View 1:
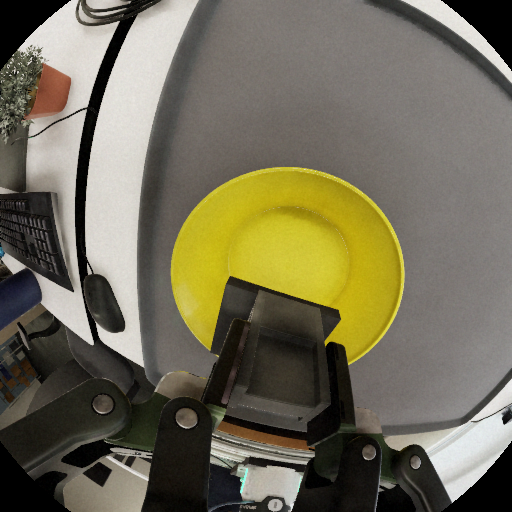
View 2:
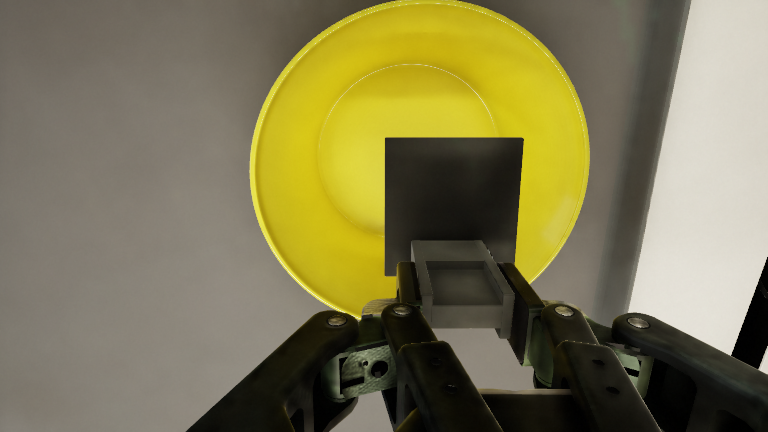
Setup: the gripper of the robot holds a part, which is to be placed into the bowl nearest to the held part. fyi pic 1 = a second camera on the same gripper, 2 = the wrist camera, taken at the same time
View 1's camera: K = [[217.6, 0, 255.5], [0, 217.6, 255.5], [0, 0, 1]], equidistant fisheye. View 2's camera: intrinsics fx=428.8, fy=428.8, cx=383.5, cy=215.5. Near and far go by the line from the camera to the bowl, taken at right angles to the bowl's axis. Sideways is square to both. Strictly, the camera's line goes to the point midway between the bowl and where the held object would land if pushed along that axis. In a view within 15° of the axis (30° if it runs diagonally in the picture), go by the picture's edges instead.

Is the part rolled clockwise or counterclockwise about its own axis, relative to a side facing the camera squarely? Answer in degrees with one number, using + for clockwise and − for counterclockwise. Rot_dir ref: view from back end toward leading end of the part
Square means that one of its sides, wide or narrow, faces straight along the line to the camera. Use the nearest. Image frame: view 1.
12
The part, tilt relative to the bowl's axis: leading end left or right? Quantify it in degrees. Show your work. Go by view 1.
Leading end at [267, 334]
50 mm back along its center line: [254, 415]
If it were straight, that would be at [251, 411]
The difference has a component of 3.6 px right
At about 2.48 px/mm, that's 3.6 / 2.48 = 1.5 mm
Its back end leans asin(1.5 / 50) = 2° that way, so its leading end points left
=> left, 2°
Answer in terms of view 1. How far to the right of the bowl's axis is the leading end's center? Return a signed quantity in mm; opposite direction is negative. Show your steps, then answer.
Leading end at [267, 334], bowl at [285, 300]
Gap along the axis ≈ 36.6 mm
Pushed straight in, it lands at [274, 300]
Its miss has a component of 11.2 px left
Scale that way ≈ 1.42 px/mm
Offset = 11.2 / 1.42 = 7.9 mm
=> -7.9
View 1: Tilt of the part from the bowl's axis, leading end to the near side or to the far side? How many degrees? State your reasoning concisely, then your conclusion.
Leading end at [267, 334]
50 mm back along its center line: [254, 415]
If it were straight, that would be at [251, 411]
The difference has a component of 3.6 px to the far side
At about 1.05 px/mm, that's 3.6 / 1.05 = 3.4 mm
Its back end leans asin(3.4 / 50) = 4° that way, so its leading end points to the near side
=> near side, 4°
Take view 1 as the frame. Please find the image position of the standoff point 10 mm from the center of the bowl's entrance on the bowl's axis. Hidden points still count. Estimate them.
[284, 308]
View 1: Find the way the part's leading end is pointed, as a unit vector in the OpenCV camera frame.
[0.14, -0.41, 0.90]
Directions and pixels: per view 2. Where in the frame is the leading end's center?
[450, 206]
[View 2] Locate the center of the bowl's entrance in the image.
[422, 187]
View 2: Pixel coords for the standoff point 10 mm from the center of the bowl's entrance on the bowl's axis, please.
[424, 193]
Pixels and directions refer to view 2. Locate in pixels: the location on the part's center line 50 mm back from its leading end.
[473, 250]
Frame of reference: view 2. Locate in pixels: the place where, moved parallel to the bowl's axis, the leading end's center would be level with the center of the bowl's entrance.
[436, 182]
